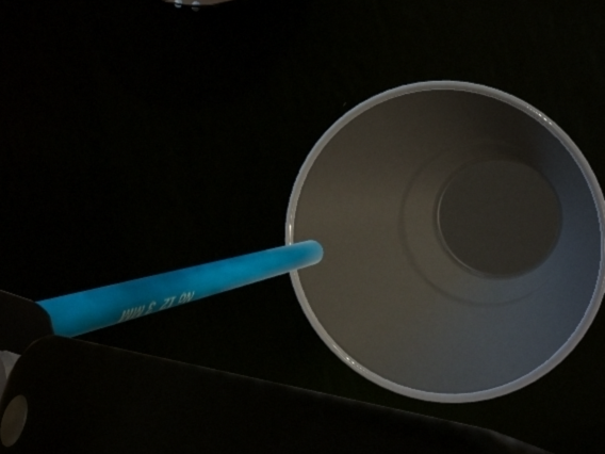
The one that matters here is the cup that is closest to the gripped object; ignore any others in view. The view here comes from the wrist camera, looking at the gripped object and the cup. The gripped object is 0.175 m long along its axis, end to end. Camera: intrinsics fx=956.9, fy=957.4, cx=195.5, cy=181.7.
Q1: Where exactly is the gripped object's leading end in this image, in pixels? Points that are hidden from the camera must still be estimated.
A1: (312, 252)
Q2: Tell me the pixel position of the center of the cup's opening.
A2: (436, 242)
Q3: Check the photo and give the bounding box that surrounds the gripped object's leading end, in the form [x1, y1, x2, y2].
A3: [301, 239, 324, 264]
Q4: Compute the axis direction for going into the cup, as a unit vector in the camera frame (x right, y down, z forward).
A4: [0.39, -0.01, 0.92]
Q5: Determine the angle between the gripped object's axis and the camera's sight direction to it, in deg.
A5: 19 degrees
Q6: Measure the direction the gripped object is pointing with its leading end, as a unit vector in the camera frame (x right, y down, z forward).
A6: [0.43, -0.02, 0.90]
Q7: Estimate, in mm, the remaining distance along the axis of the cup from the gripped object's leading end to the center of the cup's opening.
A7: Hard to tell from nearly end-on: probably 1 to 32 mm. A look from the side would help.
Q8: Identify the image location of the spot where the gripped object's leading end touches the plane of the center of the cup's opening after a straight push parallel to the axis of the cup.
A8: (332, 246)
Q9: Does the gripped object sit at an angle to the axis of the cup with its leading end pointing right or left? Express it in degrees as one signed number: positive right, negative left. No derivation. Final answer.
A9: 3
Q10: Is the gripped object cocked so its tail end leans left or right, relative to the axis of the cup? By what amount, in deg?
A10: left, 3 degrees
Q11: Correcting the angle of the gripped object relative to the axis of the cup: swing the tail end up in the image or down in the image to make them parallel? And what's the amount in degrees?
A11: 0 degrees
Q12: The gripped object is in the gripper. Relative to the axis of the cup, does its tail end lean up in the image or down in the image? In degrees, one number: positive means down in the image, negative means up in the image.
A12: 0
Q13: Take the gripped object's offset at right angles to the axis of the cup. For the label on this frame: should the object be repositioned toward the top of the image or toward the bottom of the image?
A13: Top
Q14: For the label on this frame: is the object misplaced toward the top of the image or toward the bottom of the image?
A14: Bottom
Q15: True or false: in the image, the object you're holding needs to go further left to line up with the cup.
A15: False
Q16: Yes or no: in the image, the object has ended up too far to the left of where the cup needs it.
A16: Yes
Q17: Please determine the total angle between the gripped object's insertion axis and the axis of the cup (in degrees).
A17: 3 degrees
